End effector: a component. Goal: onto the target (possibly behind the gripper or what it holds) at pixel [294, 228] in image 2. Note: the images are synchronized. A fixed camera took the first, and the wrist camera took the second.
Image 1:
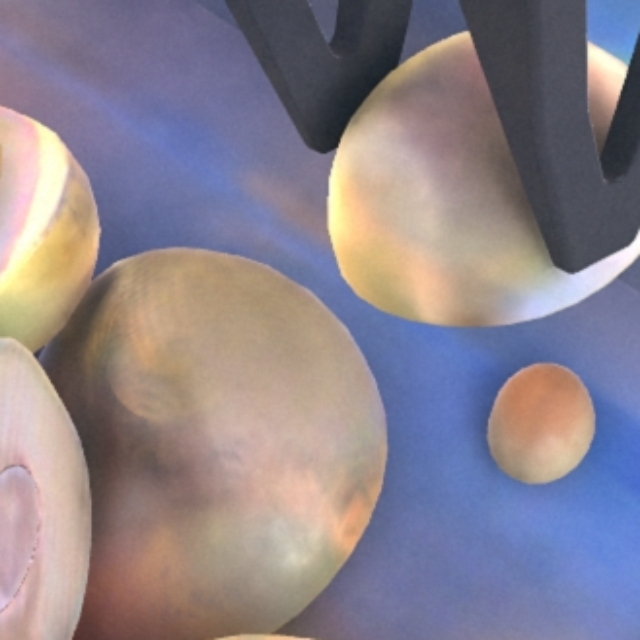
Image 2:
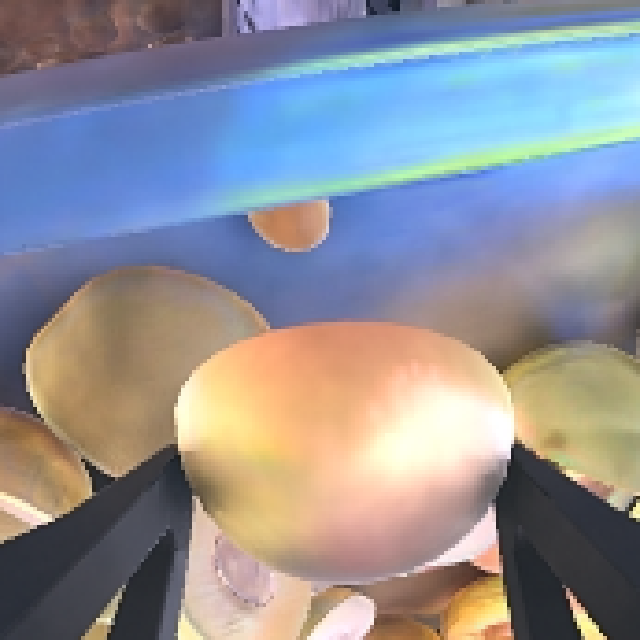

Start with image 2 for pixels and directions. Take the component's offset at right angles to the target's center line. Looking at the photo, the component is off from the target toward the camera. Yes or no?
No
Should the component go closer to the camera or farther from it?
Closer
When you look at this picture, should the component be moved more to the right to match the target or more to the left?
right
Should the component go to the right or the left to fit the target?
It should go to the right.
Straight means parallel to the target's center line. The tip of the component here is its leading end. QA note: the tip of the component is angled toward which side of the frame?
Right
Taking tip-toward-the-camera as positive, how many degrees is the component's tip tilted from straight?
2 degrees
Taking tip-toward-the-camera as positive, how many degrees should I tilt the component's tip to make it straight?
-2 degrees
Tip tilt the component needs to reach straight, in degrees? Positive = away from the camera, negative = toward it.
+2°
